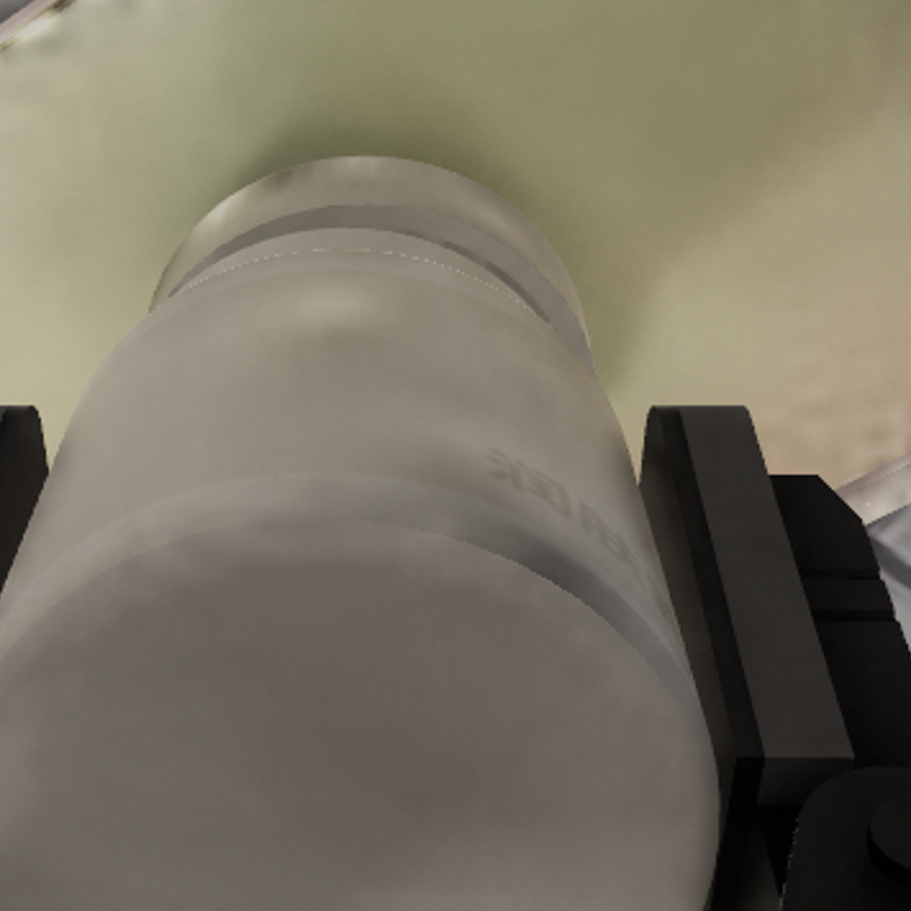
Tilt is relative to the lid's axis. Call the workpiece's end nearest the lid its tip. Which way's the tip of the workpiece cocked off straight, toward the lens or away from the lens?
Away
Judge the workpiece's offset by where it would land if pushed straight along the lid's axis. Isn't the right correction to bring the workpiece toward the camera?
No
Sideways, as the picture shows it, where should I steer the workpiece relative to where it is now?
Further right
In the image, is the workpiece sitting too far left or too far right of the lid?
Left
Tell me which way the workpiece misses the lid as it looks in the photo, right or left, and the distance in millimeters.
Left, 1.5 millimeters
